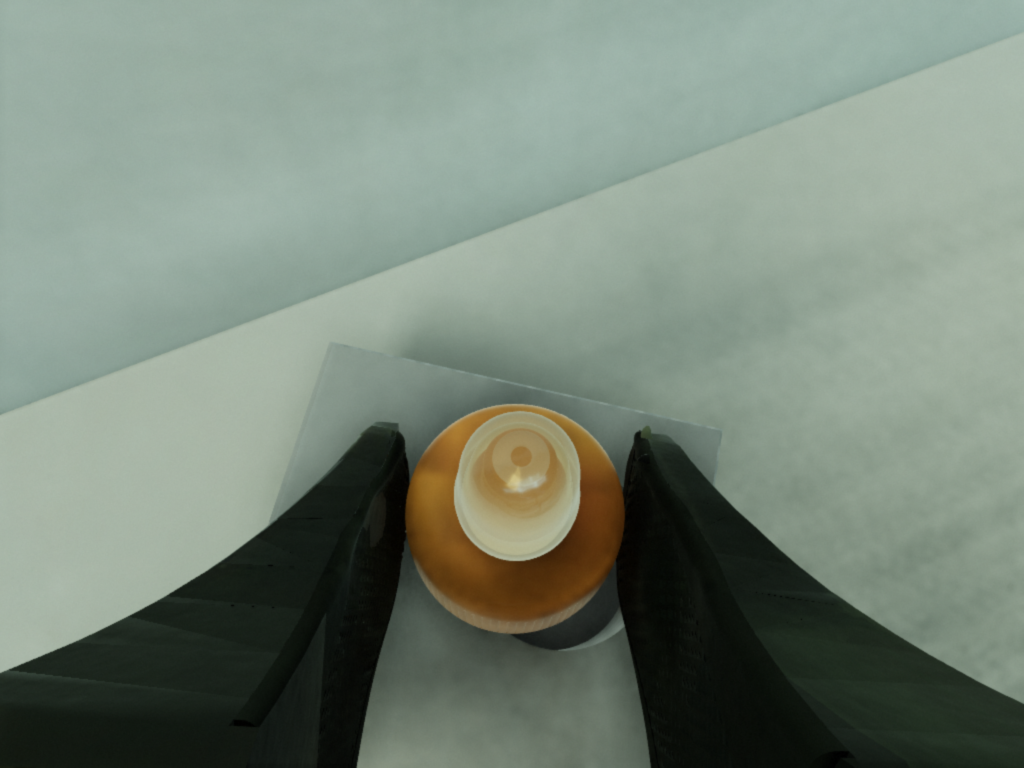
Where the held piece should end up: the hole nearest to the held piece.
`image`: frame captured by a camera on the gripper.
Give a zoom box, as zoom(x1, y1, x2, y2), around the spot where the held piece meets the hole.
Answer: zoom(240, 210, 790, 760)
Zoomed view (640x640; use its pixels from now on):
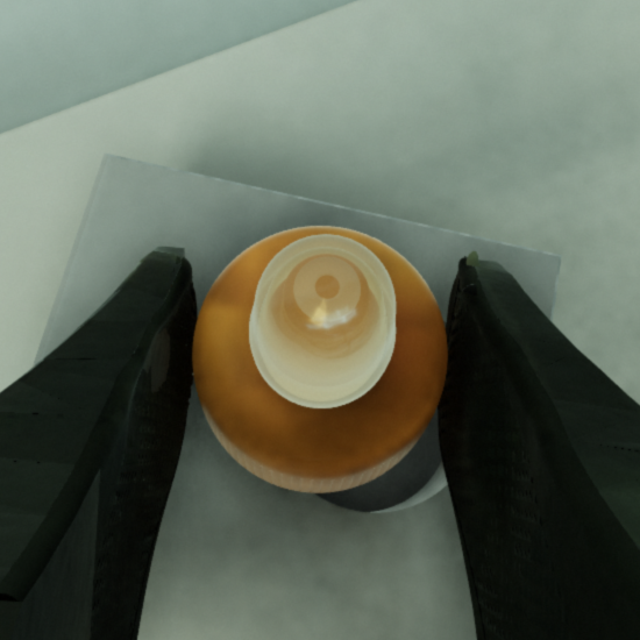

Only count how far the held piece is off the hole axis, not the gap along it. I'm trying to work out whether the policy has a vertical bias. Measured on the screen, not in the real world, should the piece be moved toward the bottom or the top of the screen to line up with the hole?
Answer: Bottom

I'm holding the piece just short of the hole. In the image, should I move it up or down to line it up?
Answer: down
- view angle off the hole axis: 8 degrees
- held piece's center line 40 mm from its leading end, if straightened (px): [327, 301]
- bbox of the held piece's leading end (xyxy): [198, 252, 437, 493]
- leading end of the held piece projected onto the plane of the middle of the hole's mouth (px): [315, 384]
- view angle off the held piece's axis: 10 degrees

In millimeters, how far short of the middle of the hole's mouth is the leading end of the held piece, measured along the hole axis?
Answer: Hard to tell from nearly end-on: about 10 to 25 mm. A look from the side would settle it.

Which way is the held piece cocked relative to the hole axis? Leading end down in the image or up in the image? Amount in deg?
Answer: down, 1 degree

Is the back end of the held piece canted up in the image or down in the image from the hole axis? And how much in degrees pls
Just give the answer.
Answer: up, 1 degree
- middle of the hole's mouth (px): [373, 398]

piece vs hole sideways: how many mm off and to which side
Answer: 9 mm, left
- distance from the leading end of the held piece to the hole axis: 9 mm
